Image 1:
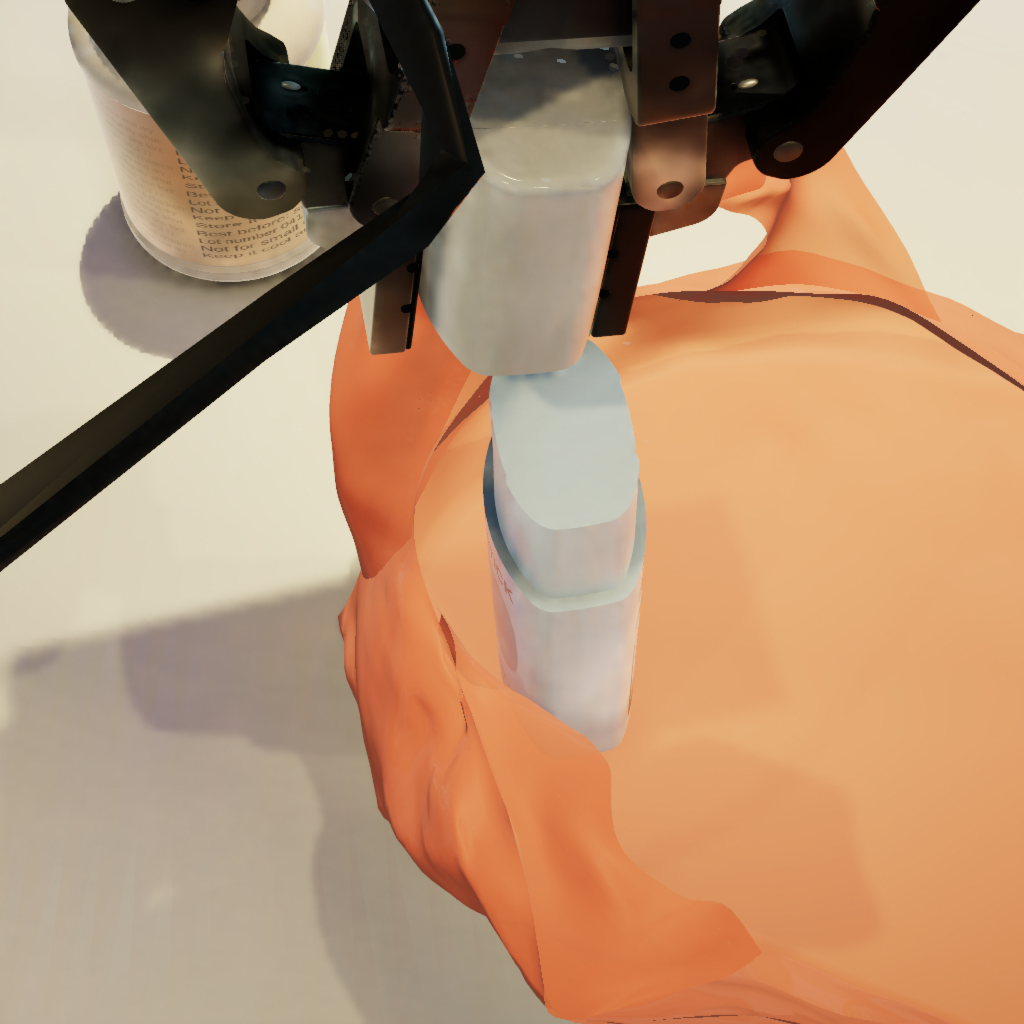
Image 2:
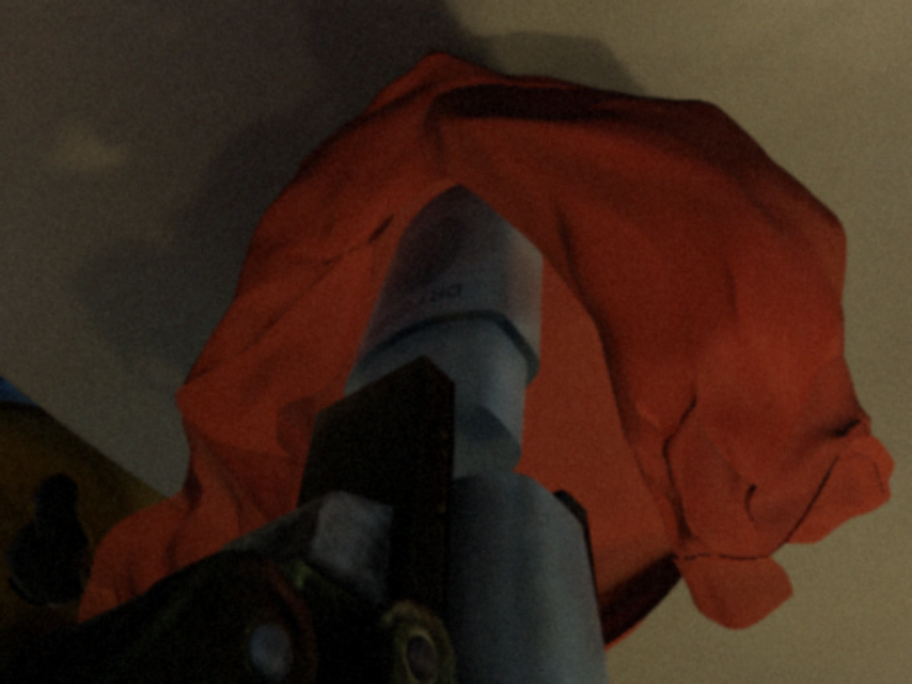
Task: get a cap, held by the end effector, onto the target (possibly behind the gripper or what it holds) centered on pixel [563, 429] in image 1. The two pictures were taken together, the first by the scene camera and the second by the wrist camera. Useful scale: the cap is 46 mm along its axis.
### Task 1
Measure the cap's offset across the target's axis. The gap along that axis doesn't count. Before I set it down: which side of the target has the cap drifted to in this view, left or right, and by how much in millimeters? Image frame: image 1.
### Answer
Left, 9.5 millimeters

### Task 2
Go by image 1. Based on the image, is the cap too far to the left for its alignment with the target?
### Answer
Yes

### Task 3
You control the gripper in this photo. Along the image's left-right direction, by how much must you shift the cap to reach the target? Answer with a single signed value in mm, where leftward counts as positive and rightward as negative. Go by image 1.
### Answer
-9.5 mm

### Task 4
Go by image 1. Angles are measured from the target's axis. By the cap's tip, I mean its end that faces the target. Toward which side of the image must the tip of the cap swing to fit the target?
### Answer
Right

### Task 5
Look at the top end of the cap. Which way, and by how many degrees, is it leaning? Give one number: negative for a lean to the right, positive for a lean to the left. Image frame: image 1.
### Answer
-7°

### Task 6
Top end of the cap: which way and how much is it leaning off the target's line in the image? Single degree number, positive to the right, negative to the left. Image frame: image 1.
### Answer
7°

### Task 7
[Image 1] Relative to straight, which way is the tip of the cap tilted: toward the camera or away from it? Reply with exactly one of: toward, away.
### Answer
toward

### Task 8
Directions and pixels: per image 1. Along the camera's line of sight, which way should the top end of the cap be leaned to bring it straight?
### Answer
Toward the camera

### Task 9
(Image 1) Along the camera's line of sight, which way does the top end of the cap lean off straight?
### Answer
Away from the camera

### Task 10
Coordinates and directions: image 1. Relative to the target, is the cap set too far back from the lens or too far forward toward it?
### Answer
Too far back from the lens, 12.4 mm.

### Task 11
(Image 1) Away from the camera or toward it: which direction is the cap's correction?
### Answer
Toward the camera.

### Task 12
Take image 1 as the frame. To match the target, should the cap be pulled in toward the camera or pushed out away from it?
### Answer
Pulled in
